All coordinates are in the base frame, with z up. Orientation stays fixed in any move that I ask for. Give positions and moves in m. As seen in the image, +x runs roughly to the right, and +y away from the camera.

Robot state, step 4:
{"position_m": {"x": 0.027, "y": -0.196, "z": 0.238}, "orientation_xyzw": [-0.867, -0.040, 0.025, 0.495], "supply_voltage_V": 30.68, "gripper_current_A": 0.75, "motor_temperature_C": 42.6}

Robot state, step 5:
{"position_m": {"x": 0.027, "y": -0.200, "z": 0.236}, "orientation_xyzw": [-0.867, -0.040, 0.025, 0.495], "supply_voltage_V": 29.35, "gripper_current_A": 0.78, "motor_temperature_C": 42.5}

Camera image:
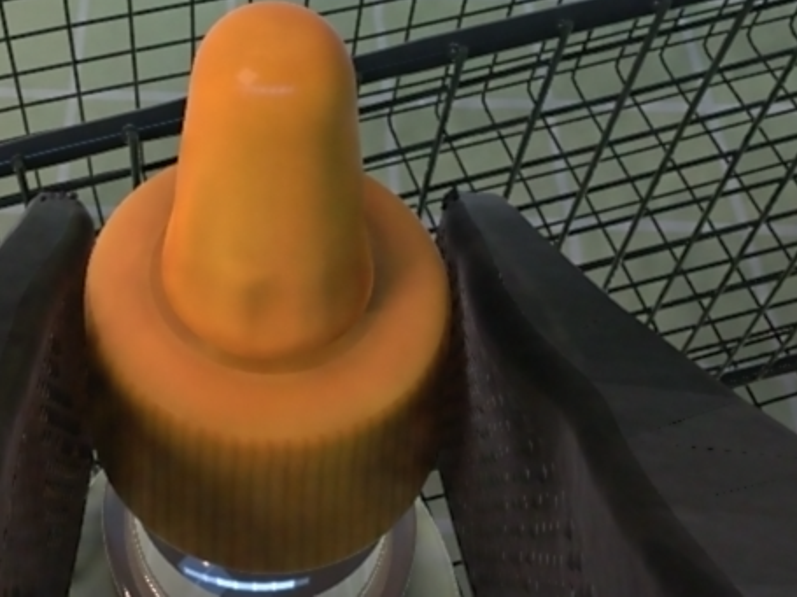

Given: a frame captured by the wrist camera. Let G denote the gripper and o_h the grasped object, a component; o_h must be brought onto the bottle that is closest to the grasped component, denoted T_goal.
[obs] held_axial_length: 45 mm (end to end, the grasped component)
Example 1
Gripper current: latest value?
0.78 A

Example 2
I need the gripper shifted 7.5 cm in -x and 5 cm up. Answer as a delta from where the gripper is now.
{"x": -0.075, "y": 0.000, "z": 0.050}
